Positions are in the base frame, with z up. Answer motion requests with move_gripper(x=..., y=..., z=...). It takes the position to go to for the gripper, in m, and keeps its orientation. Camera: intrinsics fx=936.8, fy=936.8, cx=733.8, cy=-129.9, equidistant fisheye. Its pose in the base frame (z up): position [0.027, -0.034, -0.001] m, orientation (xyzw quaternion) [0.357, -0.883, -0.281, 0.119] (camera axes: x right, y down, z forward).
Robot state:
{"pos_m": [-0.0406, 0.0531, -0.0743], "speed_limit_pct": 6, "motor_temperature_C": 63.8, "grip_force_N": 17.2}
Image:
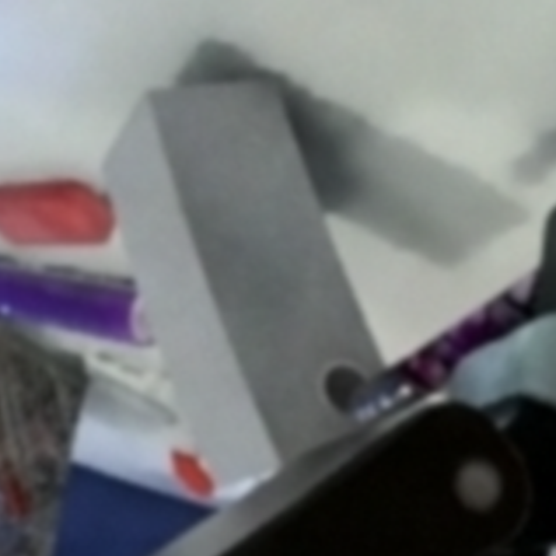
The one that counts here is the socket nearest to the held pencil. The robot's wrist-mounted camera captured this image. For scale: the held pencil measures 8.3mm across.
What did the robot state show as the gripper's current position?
[-0.0406, 0.0531, -0.0743]

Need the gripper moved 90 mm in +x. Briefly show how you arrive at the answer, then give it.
Now at [-0.0406, 0.0531, -0.0743]
Move by [0.0900, 0.0000, 0.0000]
x: -0.0406 + 0.0900 = 0.0494
y: 0.0531 + 0.0000 = 0.0531
z: -0.0743 + 0.0000 = -0.0743
Answer: move_gripper(x=0.0494, y=0.0531, z=-0.0743)

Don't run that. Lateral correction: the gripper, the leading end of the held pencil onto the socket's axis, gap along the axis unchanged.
move_gripper(x=-0.0382, y=0.0531, z=-0.0788)
